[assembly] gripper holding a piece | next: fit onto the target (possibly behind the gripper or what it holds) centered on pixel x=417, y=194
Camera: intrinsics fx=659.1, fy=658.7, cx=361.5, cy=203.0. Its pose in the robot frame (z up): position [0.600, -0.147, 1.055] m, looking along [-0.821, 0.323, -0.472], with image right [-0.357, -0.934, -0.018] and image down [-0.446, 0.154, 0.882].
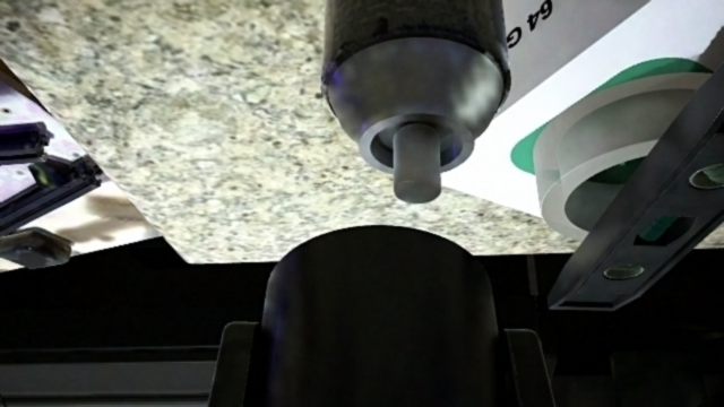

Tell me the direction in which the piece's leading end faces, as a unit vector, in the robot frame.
[-0.26, 0.10, -0.96]

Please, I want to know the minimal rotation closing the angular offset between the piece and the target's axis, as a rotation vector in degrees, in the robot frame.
[-6, -15, 0]

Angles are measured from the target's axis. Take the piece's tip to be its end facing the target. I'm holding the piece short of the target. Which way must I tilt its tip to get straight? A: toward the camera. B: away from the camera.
A

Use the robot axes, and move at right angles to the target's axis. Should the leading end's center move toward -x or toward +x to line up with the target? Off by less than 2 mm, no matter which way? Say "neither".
-x

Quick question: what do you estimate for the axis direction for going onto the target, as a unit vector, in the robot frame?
[0.00, 0.00, -1.00]

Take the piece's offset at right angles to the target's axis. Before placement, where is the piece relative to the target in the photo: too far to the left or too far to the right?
It's too far to the left.

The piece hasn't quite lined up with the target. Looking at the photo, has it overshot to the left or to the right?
It has overshot to the left.
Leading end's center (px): (378, 299)
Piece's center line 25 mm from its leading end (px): (378, 399)
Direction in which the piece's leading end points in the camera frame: [0.02, -0.71, 0.70]
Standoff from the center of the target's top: 27.5 mm
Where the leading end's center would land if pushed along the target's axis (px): (379, 194)
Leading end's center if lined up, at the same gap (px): (420, 299)
